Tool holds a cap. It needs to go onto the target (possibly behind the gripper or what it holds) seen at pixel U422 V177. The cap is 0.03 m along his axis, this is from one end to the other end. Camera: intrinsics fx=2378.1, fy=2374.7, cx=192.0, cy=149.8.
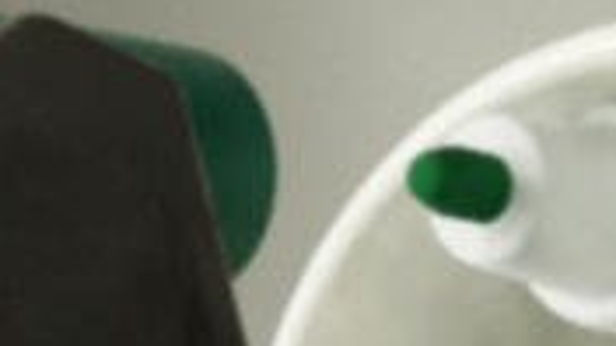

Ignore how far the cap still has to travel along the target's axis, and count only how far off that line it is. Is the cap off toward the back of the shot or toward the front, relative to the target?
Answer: Toward the back
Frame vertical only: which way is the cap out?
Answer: Toward the bottom
